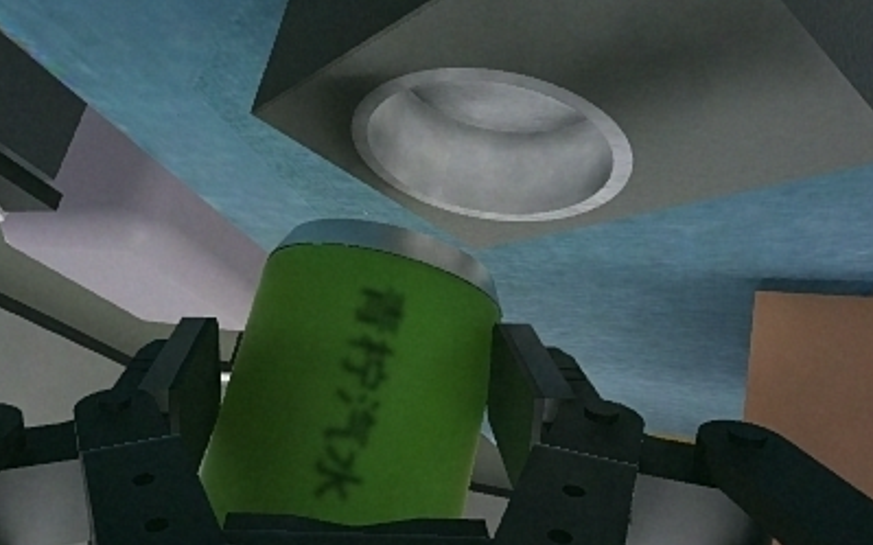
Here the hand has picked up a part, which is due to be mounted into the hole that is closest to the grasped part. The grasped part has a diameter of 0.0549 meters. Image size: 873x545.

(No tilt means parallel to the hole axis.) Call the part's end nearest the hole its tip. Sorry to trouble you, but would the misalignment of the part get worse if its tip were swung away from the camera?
No

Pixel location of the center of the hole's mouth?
(484, 156)

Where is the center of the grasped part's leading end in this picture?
(389, 265)

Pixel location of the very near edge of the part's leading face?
(393, 223)

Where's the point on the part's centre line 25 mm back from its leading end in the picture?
(362, 368)

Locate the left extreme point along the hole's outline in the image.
(366, 131)

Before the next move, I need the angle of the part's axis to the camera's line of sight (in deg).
70.7 deg

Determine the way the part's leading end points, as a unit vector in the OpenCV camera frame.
[0.26, -0.92, 0.28]

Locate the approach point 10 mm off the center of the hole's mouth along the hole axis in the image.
(476, 192)

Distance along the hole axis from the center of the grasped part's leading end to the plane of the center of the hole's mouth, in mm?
34 mm

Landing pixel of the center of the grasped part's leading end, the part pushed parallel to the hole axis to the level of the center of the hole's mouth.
(420, 141)

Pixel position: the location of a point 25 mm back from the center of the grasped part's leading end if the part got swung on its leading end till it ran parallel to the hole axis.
(363, 367)

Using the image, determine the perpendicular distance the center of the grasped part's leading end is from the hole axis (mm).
16 mm
